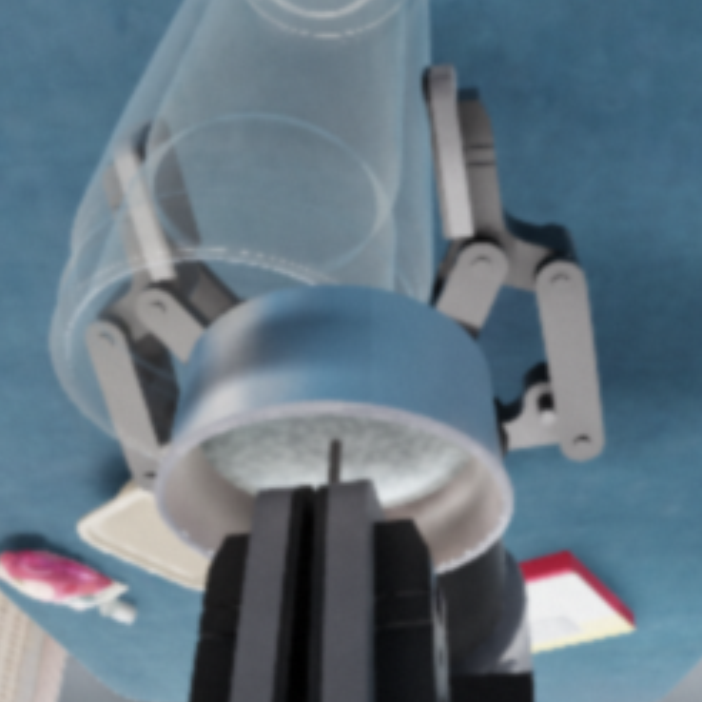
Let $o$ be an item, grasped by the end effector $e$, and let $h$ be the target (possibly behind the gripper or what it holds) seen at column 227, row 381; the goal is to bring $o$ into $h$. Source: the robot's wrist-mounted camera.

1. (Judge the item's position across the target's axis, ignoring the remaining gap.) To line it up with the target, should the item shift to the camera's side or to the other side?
the other side
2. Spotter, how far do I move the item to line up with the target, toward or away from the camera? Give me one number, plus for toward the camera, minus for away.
-7 mm
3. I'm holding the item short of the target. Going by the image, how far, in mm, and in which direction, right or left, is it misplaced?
18 mm, right
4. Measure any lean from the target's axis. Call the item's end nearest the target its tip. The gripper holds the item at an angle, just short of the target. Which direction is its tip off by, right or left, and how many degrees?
Left, 2 degrees
